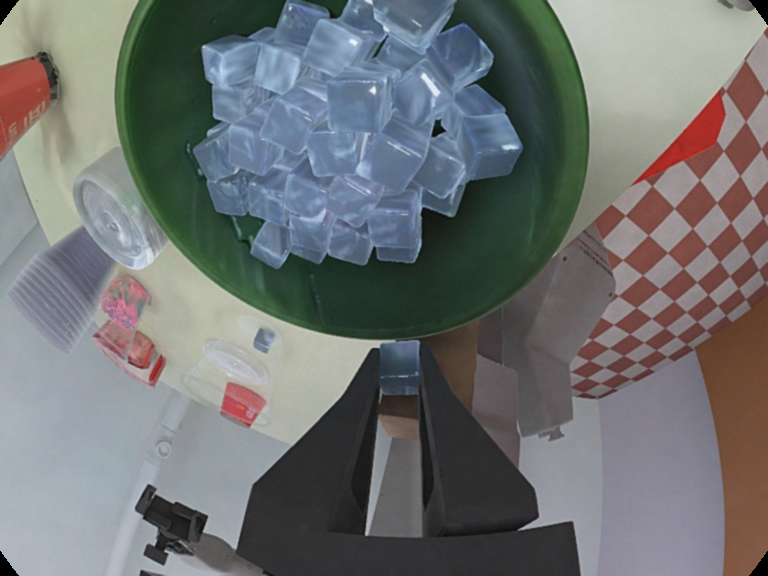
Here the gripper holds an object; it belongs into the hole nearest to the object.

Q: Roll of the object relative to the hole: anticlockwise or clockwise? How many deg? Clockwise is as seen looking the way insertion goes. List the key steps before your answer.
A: Across its leading end, its midline runs from (384, 378) to (425, 376)
Matched to the hole, that would run from (384, 375) to (425, 379)
So it's rolled about 9° anticlockwise
Answer: anticlockwise, 9°

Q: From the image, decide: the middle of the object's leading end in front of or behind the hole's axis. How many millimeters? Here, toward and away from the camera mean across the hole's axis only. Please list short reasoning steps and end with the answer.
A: Leading end at (404, 377), hole at (422, 378)
Gap along the axis ≈ 9.1 mm
Pushed straight in, it lands at (407, 386)
Its miss has a component of 5.3 px toward the viewer
Scale that way ≈ 1.87 px/mm
Offset = 5.3 / 1.87 = 2.8 mm
Answer: in front, 2.8 mm

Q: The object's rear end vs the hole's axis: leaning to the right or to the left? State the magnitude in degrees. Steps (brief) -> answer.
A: Leading end at (404, 377)
10 mm back along its center line: (401, 367)
If it were straight, that would be at (402, 366)
The difference has a component of 0.7 px to the left
At about 2.41 px/mm, that's 0.7 / 2.41 = 0.3 mm
Its rear end leans asin(0.3 / 10) = 2° that way, so its leading end points to the right
Answer: left, 2°

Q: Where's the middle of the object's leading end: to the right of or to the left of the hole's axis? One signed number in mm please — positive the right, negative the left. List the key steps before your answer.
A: Leading end at (404, 377), hole at (422, 378)
Gap along the axis ≈ 9.1 mm
Pushed straight in, it lands at (407, 386)
Its miss has a component of 17.0 px to the left
Scale that way ≈ 2.14 px/mm
Offset = 17.0 / 2.14 = 7.9 mm
Answer: -7.9

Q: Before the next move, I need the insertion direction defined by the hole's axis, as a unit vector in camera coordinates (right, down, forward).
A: [0.17, 0.69, 0.71]

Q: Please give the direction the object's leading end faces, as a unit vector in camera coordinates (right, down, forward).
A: [0.20, 0.67, 0.72]

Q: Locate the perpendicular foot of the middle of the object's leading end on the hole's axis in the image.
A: (421, 368)

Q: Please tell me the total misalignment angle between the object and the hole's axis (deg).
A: 2°
